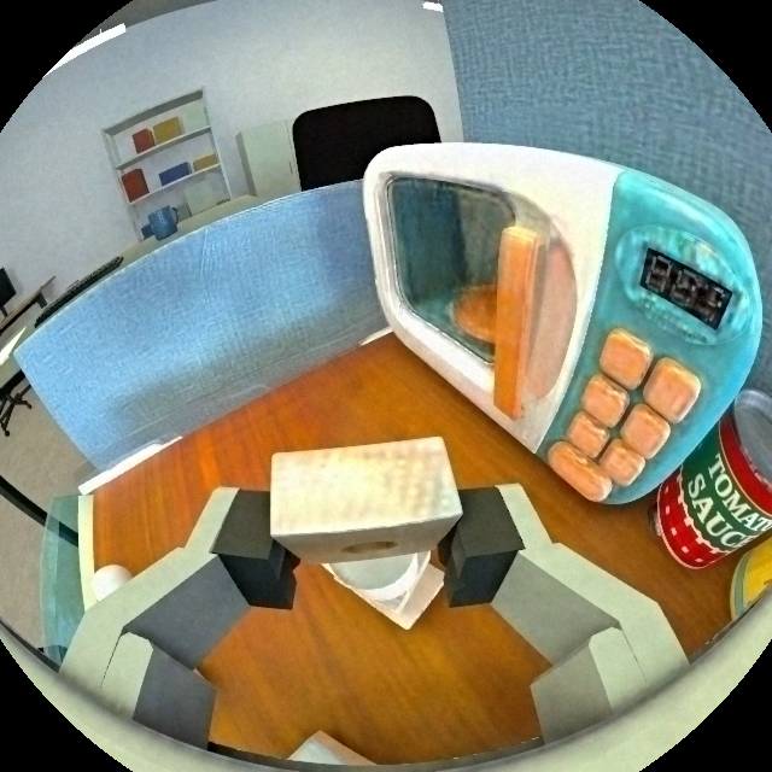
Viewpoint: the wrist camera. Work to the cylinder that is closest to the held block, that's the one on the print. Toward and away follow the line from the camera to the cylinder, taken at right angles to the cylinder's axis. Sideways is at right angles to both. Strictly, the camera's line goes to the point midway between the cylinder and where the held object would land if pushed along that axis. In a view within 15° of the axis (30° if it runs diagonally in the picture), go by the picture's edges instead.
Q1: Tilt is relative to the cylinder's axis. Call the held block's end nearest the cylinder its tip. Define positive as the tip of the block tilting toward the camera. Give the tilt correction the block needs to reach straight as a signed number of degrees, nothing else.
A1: 8
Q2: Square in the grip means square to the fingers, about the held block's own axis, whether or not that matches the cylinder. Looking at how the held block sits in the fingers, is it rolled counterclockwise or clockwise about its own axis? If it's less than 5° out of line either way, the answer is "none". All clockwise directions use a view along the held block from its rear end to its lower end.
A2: Counterclockwise
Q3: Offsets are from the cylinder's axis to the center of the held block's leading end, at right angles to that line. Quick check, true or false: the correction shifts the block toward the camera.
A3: False
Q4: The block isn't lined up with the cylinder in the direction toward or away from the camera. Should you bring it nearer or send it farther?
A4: Farther
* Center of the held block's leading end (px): (367, 530)
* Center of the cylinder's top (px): (369, 546)
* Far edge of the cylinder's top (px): (350, 511)
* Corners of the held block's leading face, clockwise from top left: (304, 507), (422, 494), (434, 550), (307, 565)
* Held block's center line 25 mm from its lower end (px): (362, 493)
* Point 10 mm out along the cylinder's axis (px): (364, 537)
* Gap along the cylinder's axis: 28.2 mm
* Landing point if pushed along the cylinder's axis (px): (382, 558)
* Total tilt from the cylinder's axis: 9°
